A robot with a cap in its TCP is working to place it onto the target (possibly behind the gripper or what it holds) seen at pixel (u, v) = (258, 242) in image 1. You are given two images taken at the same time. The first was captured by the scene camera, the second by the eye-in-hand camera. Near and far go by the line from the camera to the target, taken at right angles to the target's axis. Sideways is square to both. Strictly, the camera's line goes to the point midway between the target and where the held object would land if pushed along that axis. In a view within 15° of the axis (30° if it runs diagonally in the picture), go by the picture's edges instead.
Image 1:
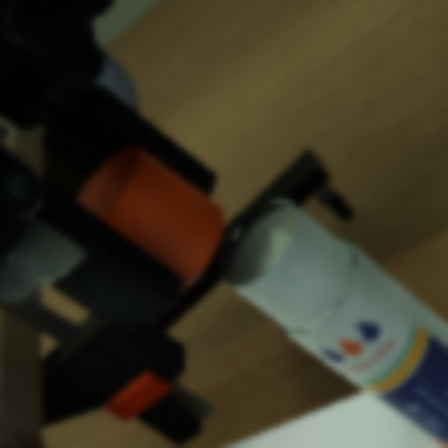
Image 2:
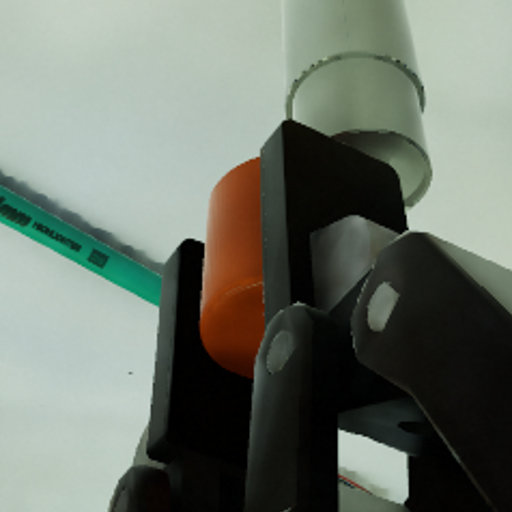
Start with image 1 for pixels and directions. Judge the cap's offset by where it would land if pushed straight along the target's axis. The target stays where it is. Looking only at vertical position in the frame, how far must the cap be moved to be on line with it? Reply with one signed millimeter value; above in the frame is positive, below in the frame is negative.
+12.1 mm
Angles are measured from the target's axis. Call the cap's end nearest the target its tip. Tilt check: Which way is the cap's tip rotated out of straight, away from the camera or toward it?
The tip is rotated 2° toward the camera.
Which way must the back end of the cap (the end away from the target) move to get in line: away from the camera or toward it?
Toward it
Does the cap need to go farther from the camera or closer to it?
Closer to the camera, by 6.3 mm.
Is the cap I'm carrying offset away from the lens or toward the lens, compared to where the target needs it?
It's offset away from the lens.
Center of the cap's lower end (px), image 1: (184, 253)
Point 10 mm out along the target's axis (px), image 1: (227, 219)
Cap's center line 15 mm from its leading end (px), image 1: (134, 218)
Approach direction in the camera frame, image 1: [0.71, 0.46, 0.53]
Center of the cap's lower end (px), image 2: (289, 212)
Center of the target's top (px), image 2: (363, 178)
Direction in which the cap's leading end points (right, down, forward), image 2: [0.03, -0.61, 0.79]
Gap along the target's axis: 1.03 cm
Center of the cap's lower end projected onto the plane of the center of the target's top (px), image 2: (288, 168)
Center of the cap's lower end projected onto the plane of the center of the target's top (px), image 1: (217, 276)
